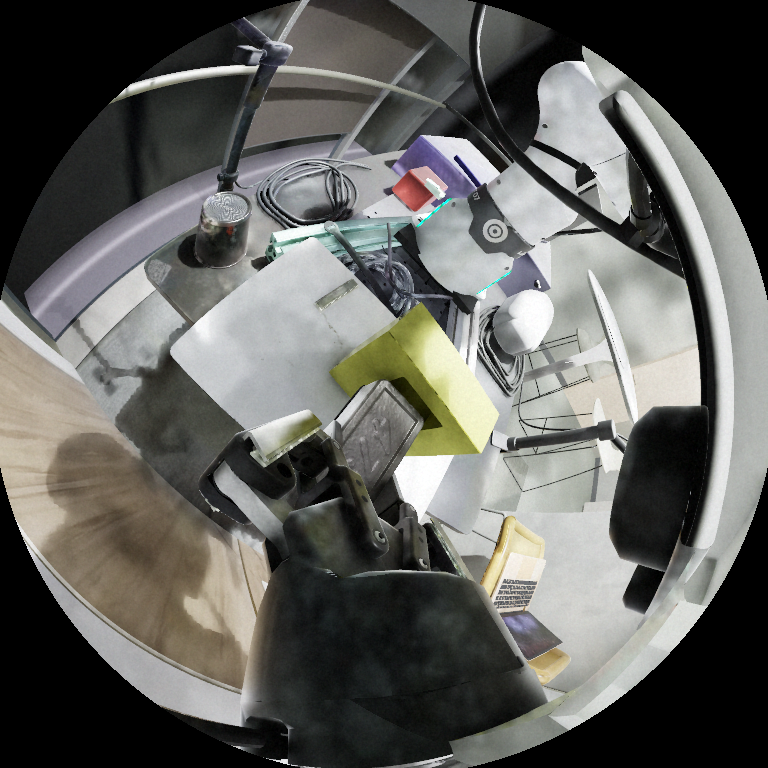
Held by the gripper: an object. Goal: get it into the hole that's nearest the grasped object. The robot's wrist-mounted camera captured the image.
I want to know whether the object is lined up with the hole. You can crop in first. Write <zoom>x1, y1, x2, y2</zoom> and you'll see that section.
<zoom>330, 320, 500, 490</zoom>
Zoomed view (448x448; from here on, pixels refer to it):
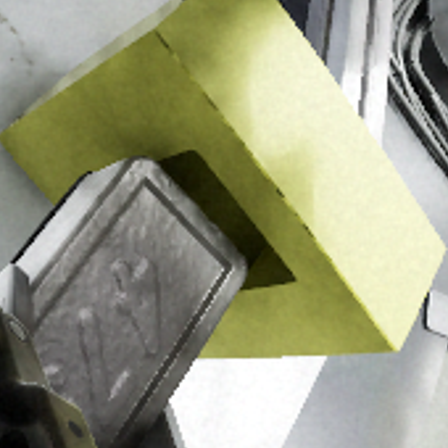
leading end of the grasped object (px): (172, 211)
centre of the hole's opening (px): (214, 225)
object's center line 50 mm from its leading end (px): (77, 346)
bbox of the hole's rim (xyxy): [131, 145, 299, 291]
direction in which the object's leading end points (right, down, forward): [0.52, -0.69, 0.51]
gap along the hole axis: 0.0038 m
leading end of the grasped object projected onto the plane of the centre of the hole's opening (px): (179, 203)
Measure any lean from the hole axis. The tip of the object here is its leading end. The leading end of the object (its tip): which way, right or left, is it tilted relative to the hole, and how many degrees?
Left, 4.3°
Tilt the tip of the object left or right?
Right
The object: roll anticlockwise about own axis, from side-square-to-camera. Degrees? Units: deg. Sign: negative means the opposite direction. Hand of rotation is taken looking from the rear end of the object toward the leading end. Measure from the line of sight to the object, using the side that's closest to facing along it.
-22.0
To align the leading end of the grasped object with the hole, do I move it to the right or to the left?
right
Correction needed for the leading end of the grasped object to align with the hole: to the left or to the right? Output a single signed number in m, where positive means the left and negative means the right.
-0.0123
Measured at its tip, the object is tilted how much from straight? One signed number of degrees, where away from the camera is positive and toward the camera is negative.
-3.3°
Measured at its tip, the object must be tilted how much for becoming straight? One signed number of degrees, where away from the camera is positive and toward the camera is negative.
+3.3°
